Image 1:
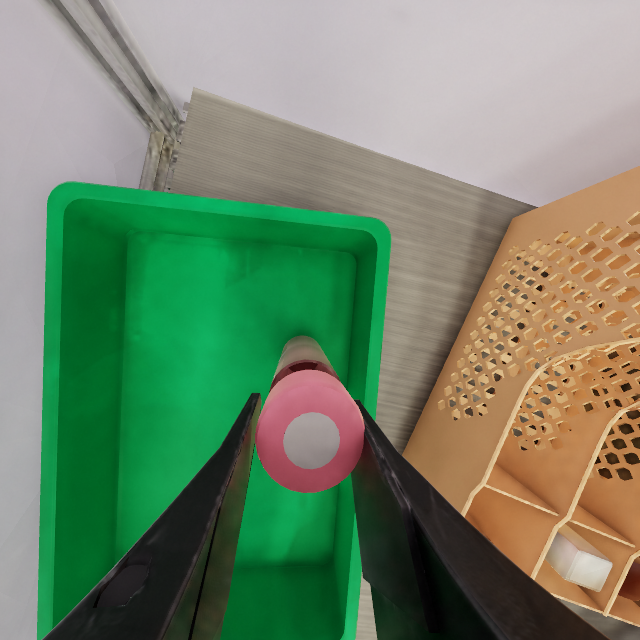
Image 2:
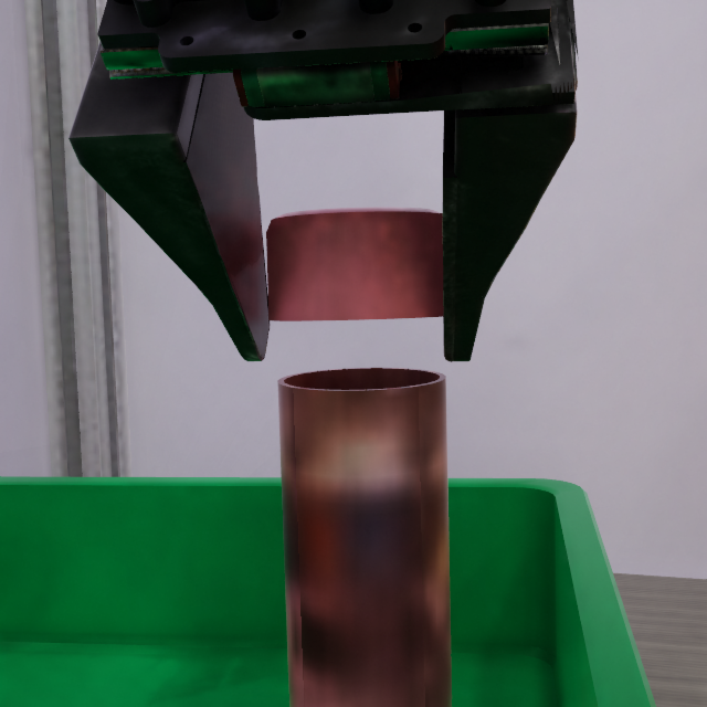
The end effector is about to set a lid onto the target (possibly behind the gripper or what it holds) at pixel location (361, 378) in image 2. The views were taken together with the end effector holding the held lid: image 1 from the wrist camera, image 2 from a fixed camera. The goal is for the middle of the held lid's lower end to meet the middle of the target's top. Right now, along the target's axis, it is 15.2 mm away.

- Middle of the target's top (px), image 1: (306, 396)
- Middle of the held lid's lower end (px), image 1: (308, 414)
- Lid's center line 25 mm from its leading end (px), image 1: (311, 440)
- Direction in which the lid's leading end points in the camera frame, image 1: [-0.10, 0.01, 1.00]
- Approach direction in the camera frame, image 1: [-0.10, -0.05, 0.99]
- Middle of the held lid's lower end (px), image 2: (361, 317)
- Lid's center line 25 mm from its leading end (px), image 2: (358, 213)
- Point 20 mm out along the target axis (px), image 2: (359, 297)
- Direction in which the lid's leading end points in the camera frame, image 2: [0.03, 1.00, 0.05]
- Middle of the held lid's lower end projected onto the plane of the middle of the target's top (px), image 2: (362, 380)
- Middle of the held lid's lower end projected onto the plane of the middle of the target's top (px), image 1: (307, 402)
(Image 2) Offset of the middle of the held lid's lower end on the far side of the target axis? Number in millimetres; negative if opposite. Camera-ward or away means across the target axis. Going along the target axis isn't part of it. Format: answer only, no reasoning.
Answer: -3.5
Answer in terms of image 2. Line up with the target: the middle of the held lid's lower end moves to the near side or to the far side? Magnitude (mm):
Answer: Far side, 3.5 mm
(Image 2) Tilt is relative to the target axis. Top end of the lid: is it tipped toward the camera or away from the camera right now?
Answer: away
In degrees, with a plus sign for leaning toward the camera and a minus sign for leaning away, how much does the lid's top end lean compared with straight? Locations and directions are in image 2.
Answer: -3°
